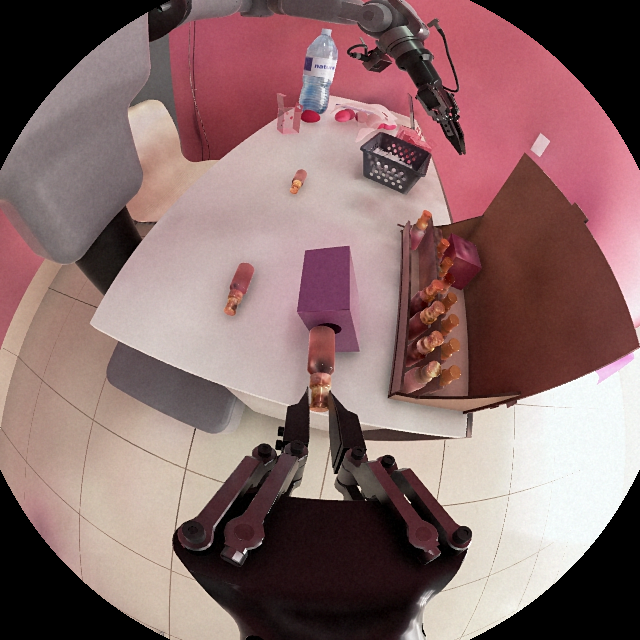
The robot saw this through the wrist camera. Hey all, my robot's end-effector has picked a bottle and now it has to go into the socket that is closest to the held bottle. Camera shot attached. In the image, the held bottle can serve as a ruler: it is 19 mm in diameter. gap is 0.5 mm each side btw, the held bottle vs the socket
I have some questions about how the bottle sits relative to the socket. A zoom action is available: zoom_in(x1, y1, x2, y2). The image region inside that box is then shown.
zoom_in(270, 290, 410, 430)
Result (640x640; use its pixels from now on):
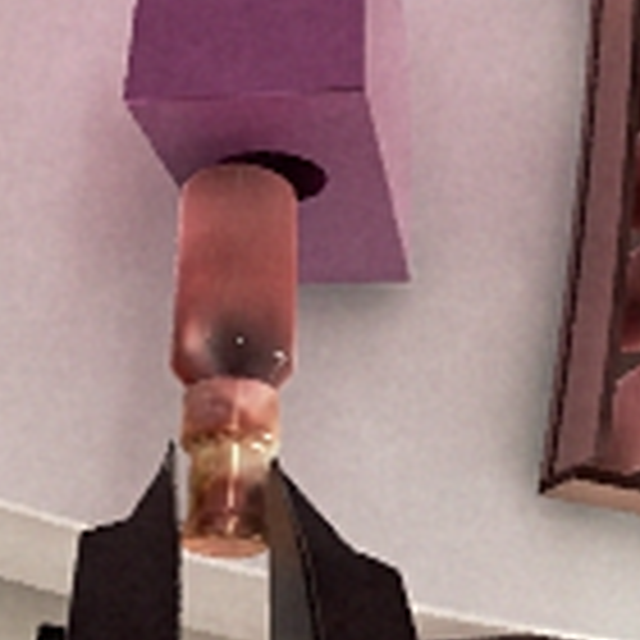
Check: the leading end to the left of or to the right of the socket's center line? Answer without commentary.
left
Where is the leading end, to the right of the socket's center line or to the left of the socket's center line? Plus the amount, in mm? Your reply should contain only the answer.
5 mm left
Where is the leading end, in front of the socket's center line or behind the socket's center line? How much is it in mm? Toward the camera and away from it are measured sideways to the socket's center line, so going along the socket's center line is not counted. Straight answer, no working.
2 mm in front
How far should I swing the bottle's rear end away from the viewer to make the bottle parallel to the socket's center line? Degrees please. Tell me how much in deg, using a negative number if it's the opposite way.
8
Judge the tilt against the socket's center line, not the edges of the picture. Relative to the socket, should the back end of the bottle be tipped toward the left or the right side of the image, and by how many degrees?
Toward the left side, 2 degrees
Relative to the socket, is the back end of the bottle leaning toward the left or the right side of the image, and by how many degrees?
Toward the right side, 2 degrees
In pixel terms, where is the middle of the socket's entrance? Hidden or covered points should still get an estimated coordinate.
[268, 178]
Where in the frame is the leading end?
[238, 190]
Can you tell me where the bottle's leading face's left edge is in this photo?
[181, 188]
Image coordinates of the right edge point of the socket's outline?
[329, 182]
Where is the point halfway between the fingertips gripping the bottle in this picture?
[220, 460]
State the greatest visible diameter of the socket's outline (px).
120
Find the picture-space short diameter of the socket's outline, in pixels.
52
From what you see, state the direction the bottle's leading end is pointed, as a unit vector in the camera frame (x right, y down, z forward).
[0.04, -0.82, 0.57]
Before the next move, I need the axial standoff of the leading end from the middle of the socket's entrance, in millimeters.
4
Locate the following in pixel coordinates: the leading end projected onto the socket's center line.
[267, 198]
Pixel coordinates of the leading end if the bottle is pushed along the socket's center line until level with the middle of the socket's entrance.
[240, 170]
